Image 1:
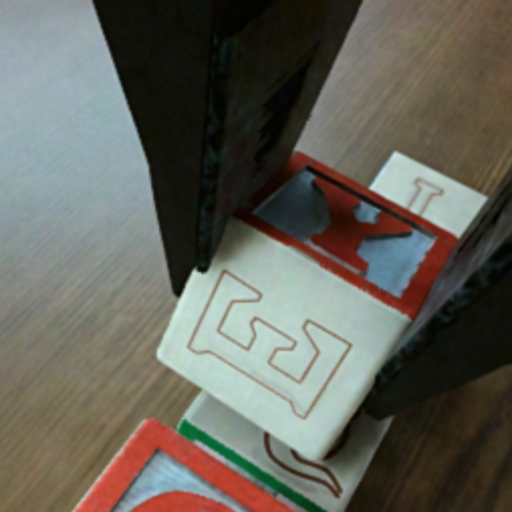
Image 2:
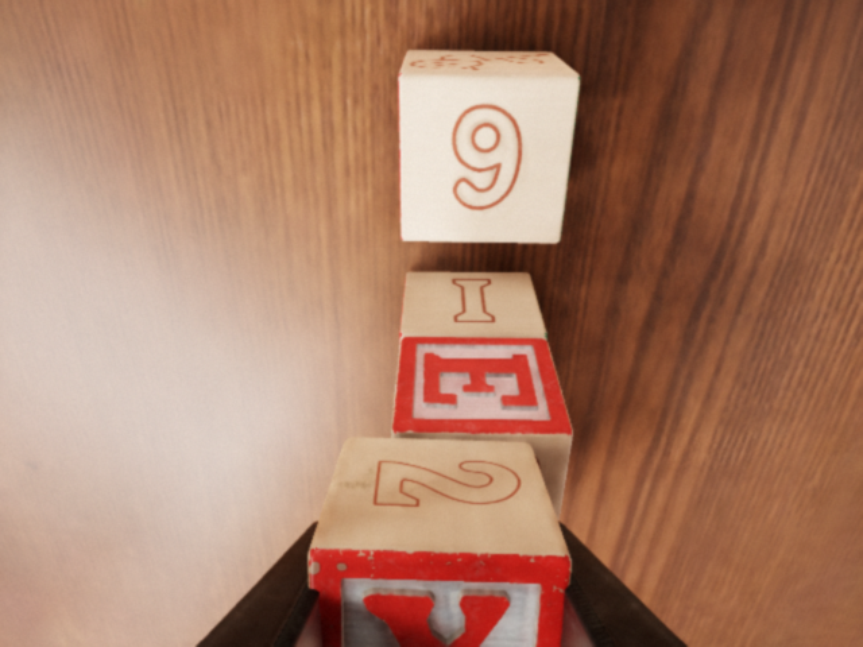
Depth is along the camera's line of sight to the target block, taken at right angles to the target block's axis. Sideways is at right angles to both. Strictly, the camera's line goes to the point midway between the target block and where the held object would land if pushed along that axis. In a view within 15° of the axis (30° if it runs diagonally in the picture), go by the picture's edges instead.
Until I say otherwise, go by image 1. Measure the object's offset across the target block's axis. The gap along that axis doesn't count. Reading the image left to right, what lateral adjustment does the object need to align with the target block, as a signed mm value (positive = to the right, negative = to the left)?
+7.4 mm
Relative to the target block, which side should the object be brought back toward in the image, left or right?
Right
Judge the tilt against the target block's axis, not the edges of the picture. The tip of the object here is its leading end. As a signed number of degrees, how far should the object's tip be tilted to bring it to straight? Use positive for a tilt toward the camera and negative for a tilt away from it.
-16°
